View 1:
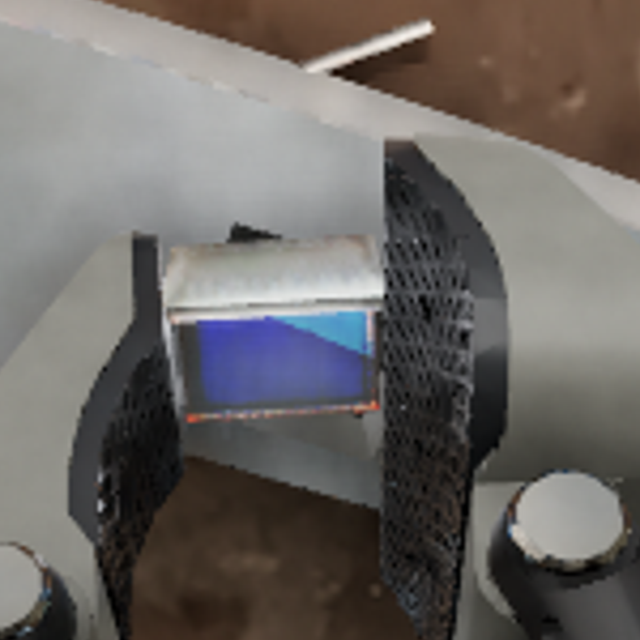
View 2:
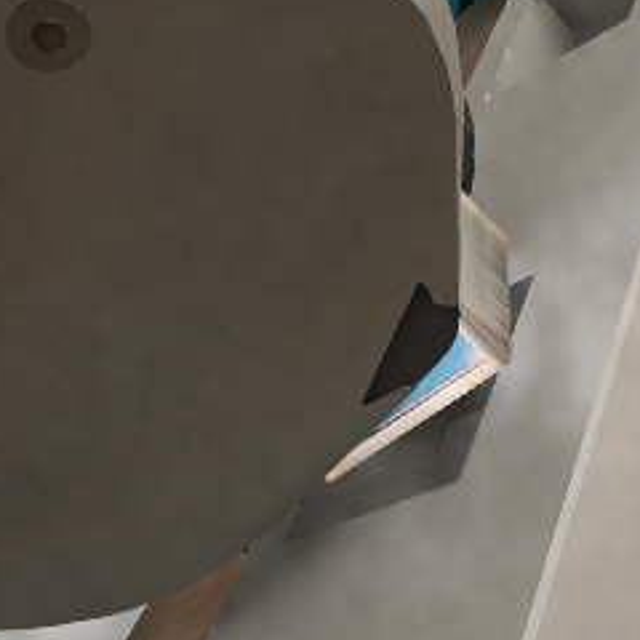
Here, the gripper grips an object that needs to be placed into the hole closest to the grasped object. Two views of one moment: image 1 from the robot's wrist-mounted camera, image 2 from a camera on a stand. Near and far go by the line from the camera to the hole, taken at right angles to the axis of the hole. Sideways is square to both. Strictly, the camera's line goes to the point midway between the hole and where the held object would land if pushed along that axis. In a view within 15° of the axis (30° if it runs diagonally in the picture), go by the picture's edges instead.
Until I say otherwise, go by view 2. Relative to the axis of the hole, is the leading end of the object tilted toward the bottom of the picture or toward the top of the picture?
down
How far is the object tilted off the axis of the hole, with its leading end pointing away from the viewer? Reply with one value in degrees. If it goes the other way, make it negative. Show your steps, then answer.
If it were straight, the object would be seen about 67° from end-on
It's seen about 66° from end-on
Its back end leans 67 - 66 = 1° toward the viewer, so its leading end points away from the viewer
Final answer: 1
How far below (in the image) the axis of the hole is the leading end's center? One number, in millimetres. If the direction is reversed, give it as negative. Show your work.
Leading end at (421, 354), hole at (409, 407)
Gap along the axis ≈ 2.1 mm
Pushed straight in, it lands at (438, 369)
Its miss has a component of 47.5 px toward the top of the picture
Scale that way ≈ 11.32 px/mm
Offset = 47.5 / 11.32 = 4.2 mm
Final answer: -4.2
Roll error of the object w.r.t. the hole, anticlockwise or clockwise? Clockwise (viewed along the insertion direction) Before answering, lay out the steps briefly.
Across its leading end, its midline runs from (337, 410) to (508, 295)
Matched to the hole, that would run from (346, 383) to (503, 321)
So it's rolled about 22° anticlockwise
Final answer: anticlockwise
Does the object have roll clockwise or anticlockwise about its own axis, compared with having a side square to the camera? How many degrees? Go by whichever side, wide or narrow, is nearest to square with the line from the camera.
clockwise, 24°
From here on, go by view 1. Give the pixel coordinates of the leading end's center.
(278, 328)
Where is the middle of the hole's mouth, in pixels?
(305, 346)
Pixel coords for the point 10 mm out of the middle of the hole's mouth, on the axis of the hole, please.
(309, 383)
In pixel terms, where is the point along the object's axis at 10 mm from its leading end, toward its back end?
(278, 359)
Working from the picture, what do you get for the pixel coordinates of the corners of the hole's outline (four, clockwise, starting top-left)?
(234, 222), (442, 288), (371, 462), (172, 403)
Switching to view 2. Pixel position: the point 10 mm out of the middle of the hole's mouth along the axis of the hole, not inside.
(328, 336)
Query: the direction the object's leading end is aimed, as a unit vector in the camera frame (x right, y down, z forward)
[0.58, 0.64, 0.50]
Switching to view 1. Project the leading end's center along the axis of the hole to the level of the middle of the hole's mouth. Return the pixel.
(277, 320)
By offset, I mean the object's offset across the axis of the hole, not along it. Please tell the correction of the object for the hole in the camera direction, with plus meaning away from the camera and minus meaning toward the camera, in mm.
+3.3 mm
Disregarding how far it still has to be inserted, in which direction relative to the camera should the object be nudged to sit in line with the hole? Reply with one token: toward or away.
away
